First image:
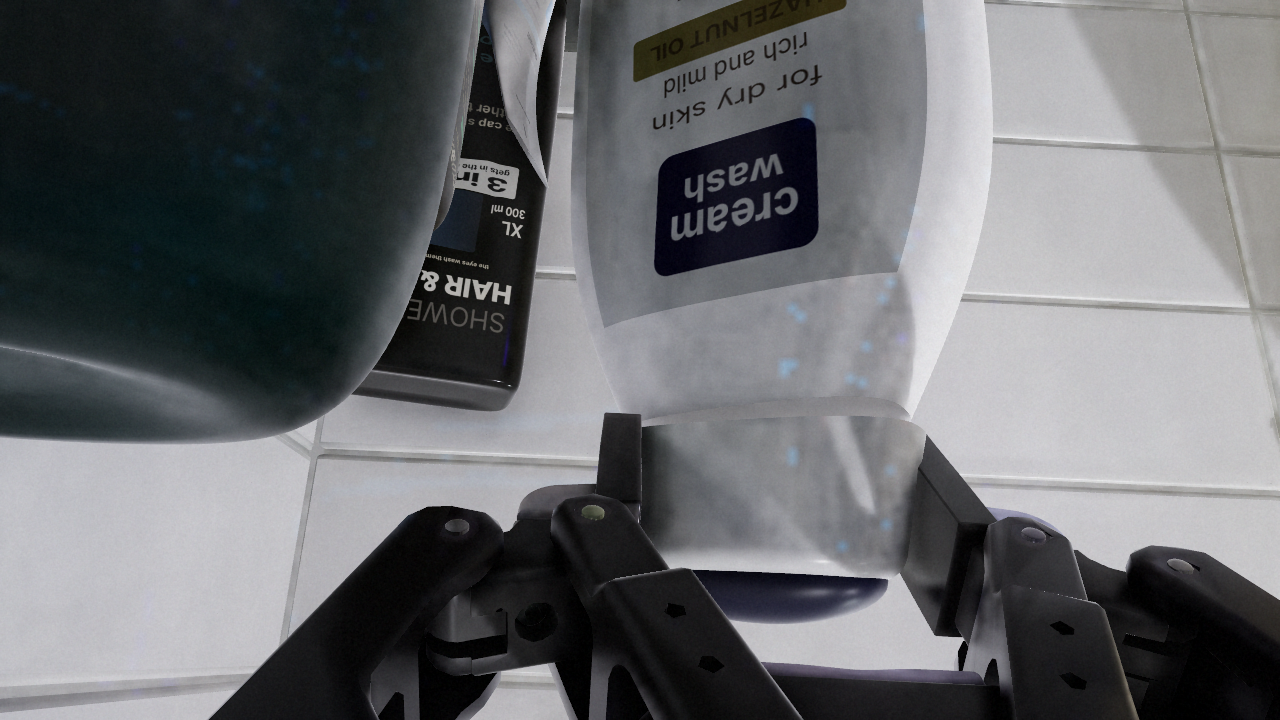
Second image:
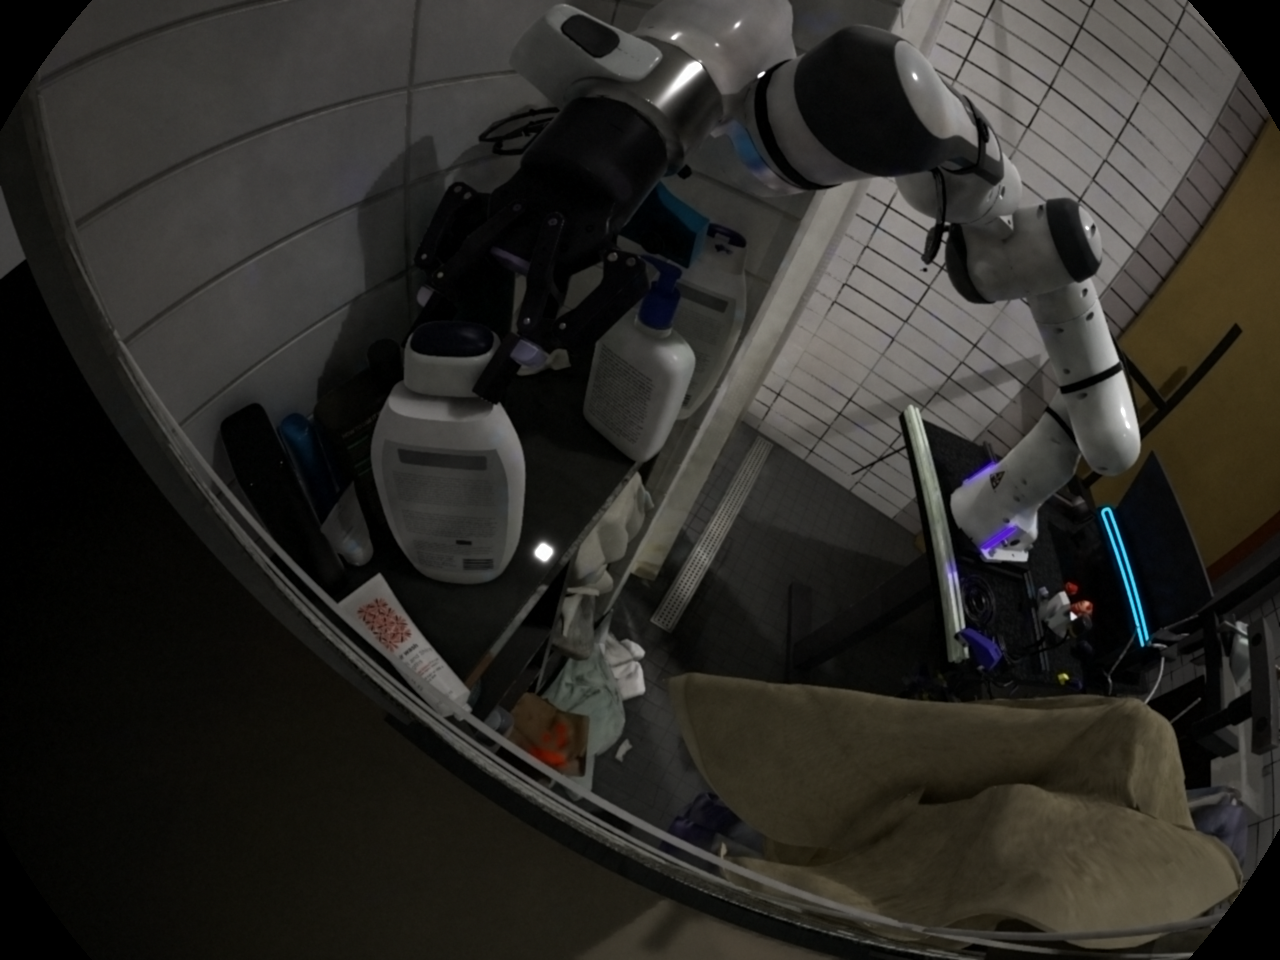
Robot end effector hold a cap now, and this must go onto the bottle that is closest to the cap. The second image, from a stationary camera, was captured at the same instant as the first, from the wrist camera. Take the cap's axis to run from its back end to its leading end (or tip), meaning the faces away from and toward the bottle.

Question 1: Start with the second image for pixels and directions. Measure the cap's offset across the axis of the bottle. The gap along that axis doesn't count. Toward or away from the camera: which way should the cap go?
Toward the camera

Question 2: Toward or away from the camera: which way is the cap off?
Away from the camera

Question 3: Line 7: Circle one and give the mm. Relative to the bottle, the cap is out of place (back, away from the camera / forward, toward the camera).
Back, away from the camera, 12 mm

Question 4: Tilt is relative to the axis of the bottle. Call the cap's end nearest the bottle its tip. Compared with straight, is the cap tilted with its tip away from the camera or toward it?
It's tilted with its tip away from the camera.

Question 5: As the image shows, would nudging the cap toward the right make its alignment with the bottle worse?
Yes

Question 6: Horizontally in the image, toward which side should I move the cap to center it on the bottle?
The left.

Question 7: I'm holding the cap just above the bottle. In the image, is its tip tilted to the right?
Yes

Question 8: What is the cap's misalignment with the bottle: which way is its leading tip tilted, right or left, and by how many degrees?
Right, 4 degrees

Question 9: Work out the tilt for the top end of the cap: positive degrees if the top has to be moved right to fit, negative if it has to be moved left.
+4°
